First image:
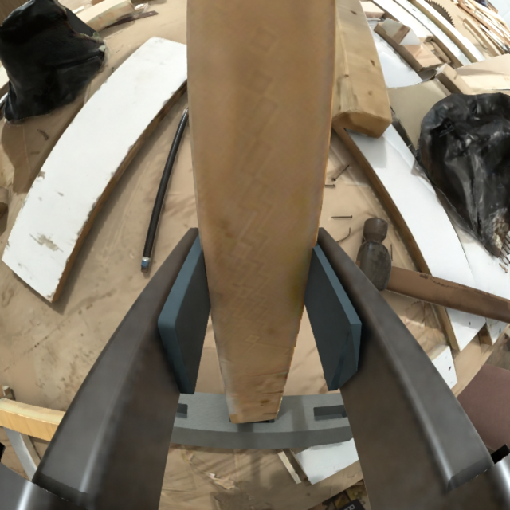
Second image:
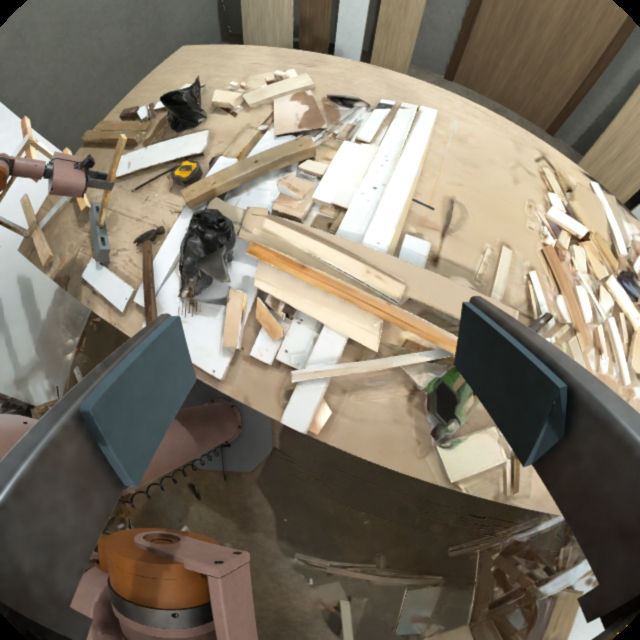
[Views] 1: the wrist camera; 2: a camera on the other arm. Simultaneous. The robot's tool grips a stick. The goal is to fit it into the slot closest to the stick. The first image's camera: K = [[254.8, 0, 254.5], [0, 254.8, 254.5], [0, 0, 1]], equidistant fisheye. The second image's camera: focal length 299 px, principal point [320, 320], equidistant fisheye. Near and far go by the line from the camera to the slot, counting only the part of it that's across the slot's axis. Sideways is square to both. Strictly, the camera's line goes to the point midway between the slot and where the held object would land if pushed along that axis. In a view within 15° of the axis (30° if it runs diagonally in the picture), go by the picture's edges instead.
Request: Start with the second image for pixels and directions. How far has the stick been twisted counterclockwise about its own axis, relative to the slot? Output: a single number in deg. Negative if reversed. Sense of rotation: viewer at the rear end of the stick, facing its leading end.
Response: 7
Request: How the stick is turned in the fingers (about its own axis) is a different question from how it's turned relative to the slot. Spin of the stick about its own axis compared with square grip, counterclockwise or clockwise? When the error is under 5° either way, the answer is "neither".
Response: Counterclockwise
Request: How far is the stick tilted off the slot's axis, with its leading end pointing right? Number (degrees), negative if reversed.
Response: 8
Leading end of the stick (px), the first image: [253, 414]
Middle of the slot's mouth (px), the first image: [251, 415]
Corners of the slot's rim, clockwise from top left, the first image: [229, 407], [273, 408], [274, 422], [229, 422]
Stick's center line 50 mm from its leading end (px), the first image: [253, 388]
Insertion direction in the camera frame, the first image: [-0.10, 0.87, 0.49]
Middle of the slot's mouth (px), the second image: [100, 224]
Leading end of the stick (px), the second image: [100, 223]
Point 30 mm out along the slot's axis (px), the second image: [103, 216]
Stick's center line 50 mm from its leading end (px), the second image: [103, 208]
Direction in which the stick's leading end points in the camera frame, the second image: [-0.59, 0.58, 0.57]
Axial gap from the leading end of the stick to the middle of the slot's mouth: 5.5 mm
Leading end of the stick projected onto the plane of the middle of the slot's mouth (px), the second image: [99, 224]
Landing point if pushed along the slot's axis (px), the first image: [252, 417]
